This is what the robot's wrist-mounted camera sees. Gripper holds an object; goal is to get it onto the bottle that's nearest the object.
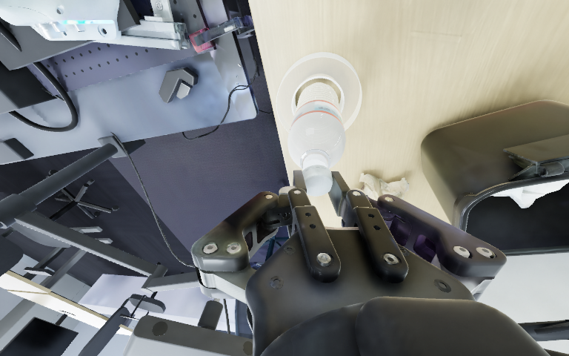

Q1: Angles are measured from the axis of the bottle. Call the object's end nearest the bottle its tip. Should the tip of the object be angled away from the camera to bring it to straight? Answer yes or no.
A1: yes
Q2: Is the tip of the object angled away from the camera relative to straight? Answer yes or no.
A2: no
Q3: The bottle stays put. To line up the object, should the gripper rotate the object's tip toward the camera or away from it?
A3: Rotate the tip 6° away from the camera.
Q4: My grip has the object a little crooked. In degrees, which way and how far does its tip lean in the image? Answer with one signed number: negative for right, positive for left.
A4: 8°
